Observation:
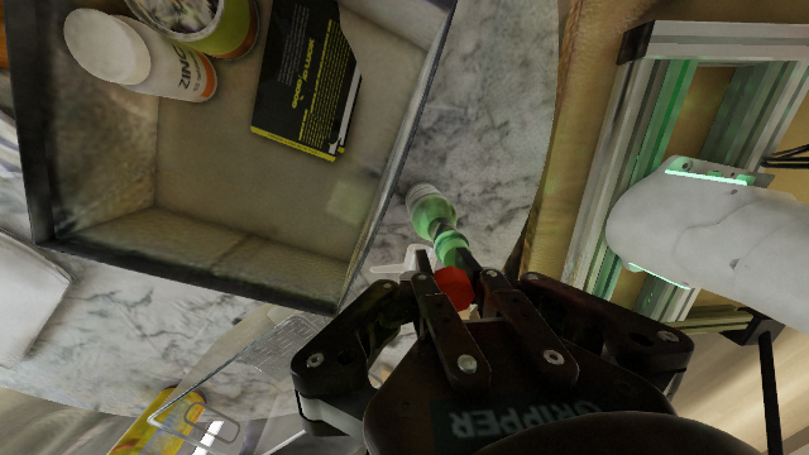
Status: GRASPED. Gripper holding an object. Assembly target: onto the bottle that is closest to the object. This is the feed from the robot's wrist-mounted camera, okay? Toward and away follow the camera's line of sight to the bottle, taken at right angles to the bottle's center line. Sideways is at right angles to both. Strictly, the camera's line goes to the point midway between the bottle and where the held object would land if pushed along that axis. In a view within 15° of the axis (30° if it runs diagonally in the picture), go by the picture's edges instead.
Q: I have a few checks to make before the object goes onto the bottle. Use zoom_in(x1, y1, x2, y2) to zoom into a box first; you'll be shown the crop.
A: zoom_in(350, 210, 480, 340)
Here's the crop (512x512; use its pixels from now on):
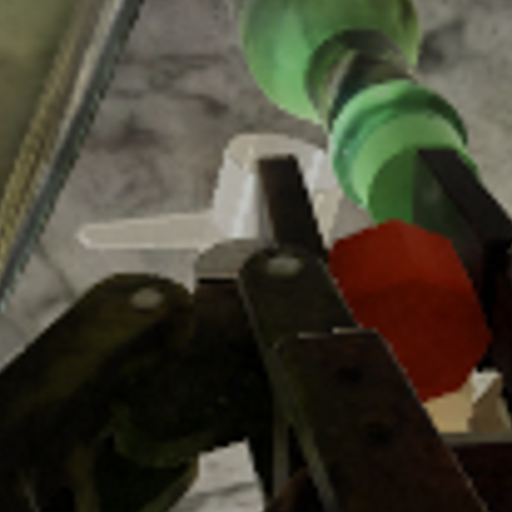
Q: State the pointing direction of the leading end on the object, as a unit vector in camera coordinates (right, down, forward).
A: [-0.05, -0.39, 0.92]
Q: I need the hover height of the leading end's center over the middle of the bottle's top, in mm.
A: 32.6
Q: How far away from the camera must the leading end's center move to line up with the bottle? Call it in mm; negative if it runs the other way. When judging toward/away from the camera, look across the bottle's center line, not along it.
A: 9.4
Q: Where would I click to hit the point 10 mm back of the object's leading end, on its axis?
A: (404, 330)
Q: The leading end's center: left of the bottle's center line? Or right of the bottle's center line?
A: left
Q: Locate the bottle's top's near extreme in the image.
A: (402, 148)
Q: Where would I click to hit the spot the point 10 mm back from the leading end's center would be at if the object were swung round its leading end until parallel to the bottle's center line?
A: (406, 329)
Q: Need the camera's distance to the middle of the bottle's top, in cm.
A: 18.1 cm
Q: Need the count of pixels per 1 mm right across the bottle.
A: 5.4
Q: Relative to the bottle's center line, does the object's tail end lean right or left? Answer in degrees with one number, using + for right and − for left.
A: -2
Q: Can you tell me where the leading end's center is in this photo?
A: (388, 288)
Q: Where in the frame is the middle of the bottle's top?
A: (424, 194)
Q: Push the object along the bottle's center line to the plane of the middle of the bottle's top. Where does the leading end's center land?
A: (343, 186)
